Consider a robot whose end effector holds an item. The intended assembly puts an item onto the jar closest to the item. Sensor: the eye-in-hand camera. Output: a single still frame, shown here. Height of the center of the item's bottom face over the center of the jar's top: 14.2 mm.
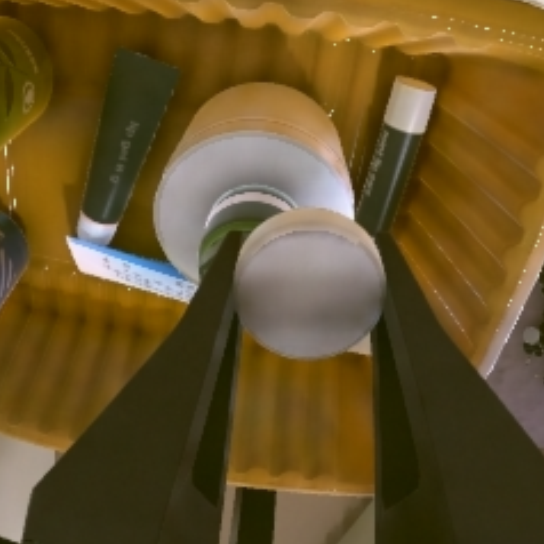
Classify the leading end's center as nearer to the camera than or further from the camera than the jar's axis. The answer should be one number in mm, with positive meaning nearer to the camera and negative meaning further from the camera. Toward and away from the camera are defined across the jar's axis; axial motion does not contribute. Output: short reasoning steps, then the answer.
Leading end at (308, 277), jar at (248, 286)
Gap along the axis ≈ 14.2 mm
Pushed straight on, it lands at (307, 242)
Its miss has a component of 47.4 px nearer to the camera
Scale that way ≈ 3.36 px/mm
Offset = 47.4 / 3.36 = 14.1 mm
Answer: 14.1

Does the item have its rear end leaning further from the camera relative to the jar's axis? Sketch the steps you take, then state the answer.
Leading end at (308, 277)
10 mm back along its center line: (309, 297)
If it were straight, that would be at (309, 305)
The difference has a component of 7.4 px nearer to the camera
At about 3.93 px/mm, that's 7.4 / 3.93 = 1.9 mm
Its rear end leans asin(1.9 / 10) = 11° that way, so its leading end points further from the camera
Answer: no
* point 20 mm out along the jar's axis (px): (241, 339)
